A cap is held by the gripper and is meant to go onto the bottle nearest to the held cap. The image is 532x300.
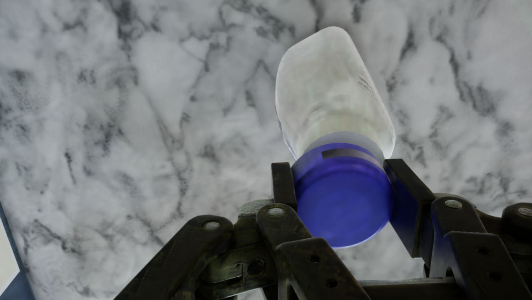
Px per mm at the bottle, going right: 2.4
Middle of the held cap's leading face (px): (334, 185)
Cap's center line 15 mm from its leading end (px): (341, 207)

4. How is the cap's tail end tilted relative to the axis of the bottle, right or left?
Right

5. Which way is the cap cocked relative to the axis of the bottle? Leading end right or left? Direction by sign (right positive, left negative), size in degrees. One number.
-6
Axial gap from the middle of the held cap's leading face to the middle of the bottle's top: 10.3 mm

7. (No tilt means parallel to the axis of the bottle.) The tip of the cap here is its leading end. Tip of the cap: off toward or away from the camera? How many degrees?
Toward, 3°

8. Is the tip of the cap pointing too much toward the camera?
Yes
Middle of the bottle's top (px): (342, 170)
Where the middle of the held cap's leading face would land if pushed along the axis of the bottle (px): (332, 172)
